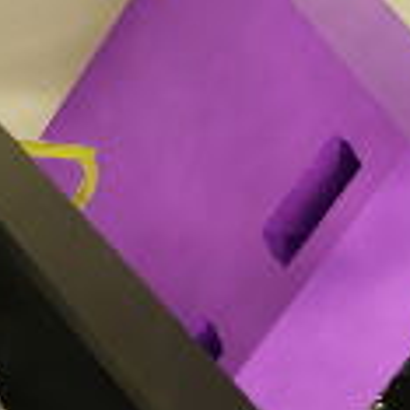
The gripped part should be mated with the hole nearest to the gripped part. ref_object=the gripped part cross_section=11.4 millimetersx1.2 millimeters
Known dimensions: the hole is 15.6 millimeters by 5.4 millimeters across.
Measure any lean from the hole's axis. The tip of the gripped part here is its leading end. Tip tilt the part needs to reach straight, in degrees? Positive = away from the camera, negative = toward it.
-6°
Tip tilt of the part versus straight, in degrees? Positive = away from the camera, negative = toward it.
+6°
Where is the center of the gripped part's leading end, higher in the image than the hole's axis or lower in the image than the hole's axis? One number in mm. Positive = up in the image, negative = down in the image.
-2.8
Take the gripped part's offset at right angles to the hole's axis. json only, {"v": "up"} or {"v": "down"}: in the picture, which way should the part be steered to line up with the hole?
{"v": "up"}
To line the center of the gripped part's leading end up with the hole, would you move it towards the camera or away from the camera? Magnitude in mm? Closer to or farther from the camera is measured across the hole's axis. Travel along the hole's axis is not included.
2.3 mm towards
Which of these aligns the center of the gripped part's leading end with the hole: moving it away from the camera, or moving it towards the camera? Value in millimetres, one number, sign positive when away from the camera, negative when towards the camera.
-2.3
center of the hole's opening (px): [309, 199]
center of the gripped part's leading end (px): [87, 197]
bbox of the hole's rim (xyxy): [258, 127, 364, 272]
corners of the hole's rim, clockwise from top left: [336, 127], [364, 162], [282, 272], [258, 234]
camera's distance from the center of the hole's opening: 12.4 cm
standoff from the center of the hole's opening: 28.1 mm
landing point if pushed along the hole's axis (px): [291, 224]
